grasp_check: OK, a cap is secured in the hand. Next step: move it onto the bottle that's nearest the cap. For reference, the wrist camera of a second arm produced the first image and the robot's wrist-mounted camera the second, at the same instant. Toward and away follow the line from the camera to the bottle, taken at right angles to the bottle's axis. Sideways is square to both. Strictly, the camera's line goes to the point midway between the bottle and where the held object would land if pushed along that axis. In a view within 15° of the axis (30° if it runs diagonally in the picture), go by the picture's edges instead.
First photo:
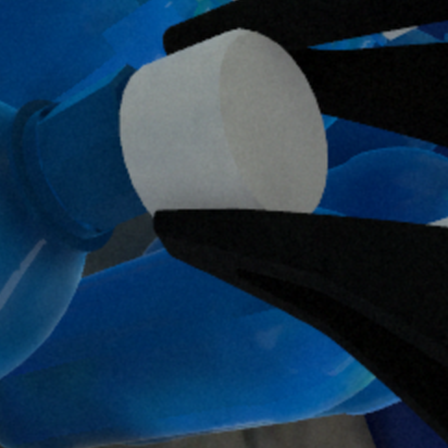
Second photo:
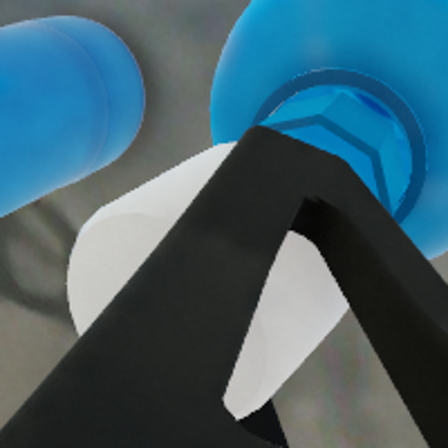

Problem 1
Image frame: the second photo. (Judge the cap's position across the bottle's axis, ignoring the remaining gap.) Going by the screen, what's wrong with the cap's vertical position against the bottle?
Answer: It's low
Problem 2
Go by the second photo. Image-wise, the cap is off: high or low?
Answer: Low
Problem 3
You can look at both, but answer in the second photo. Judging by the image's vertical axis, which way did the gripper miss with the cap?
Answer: Down
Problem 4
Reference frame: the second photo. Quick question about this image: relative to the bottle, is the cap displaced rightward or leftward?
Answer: It's displaced leftward.
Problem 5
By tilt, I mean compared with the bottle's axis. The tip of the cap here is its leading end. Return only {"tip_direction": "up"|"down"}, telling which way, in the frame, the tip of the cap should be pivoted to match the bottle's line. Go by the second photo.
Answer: {"tip_direction": "down"}
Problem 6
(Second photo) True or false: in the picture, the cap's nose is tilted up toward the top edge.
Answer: True
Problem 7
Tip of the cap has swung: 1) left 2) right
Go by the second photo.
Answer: 2
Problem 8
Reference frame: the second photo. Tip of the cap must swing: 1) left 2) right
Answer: 1
